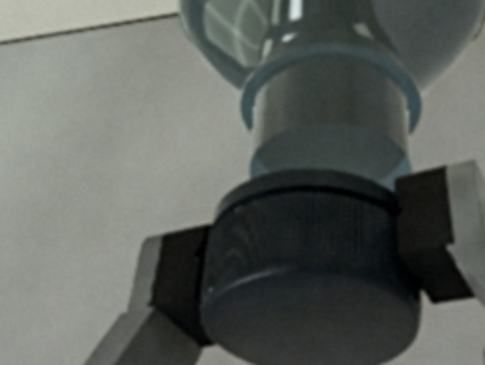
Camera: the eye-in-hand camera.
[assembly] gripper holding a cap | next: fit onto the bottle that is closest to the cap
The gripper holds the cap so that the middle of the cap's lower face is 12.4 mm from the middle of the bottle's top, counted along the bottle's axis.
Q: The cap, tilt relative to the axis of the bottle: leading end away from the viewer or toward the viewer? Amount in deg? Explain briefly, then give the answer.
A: If it were straight, the cap would be seen about 59° from end-on
It's seen about 57° from end-on
Its rear end leans 59 - 57 = 2° toward the viewer, so its leading end points away from the viewer
=> away, 2 degrees

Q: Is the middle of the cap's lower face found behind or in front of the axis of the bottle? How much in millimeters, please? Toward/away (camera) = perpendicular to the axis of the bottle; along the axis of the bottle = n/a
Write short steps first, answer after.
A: Leading end at (313, 233), bottle at (330, 175)
Gap along the axis ≈ 12.4 mm
Pushed straight on, it lands at (314, 178)
Its miss has a component of 3.7 px away from the viewer
Scale that way ≈ 2.95 px/mm
Offset = 3.7 / 2.95 = 1.3 mm
=> behind, 1.3 mm

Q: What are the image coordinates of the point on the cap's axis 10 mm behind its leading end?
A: (311, 281)

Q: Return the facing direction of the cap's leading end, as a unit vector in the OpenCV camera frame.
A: [0.05, -0.67, 0.74]

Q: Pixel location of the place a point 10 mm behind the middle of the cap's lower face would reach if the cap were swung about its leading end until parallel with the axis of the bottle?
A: (312, 282)

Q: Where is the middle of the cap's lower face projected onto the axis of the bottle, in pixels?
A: (330, 229)

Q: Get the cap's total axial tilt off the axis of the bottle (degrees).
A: 2 degrees
